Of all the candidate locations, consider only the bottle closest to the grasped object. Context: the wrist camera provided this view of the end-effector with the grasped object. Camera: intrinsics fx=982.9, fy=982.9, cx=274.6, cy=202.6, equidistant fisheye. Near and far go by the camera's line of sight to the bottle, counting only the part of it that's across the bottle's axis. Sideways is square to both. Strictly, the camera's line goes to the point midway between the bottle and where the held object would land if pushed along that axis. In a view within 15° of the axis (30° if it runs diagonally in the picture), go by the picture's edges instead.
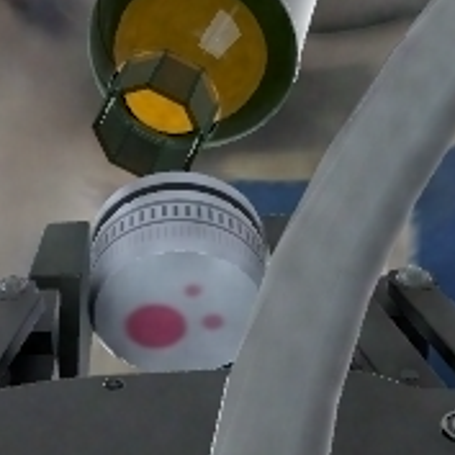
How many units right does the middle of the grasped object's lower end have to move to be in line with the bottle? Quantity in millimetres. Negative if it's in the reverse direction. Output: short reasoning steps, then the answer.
Leading end at (177, 241), bottle at (147, 134)
Gap along the axis ≈ 34.6 mm
Pushed straight on, it lands at (220, 134)
Its miss has a component of 66.1 px right
Scale that way ≈ 5.01 px/mm
Offset = 66.1 / 5.01 = 13.2 mm
Answer: -13.2

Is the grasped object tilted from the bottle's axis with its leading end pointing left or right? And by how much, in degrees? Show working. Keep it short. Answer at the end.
Leading end at (177, 241)
10 mm back along its center line: (178, 280)
If it were straight, that would be at (162, 279)
The difference has a component of 15.1 px right
At about 6.18 px/mm, that's 15.1 / 6.18 = 2.4 mm
Its tail end leans asin(2.4 / 10) = 14° that way, so its leading end points left
Answer: Left, 14°

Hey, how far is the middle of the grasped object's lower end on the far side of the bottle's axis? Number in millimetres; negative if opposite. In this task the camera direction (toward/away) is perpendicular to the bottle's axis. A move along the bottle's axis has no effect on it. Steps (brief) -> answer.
Leading end at (177, 241), bottle at (147, 134)
Gap along the axis ≈ 34.6 mm
Pushed straight on, it lands at (220, 134)
Its miss has a component of 30.4 px towards the camera
Scale that way ≈ 4.11 px/mm
Offset = 30.4 / 4.11 = 7.4 mm
Answer: -7.4
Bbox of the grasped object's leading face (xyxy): [91, 171, 262, 304]
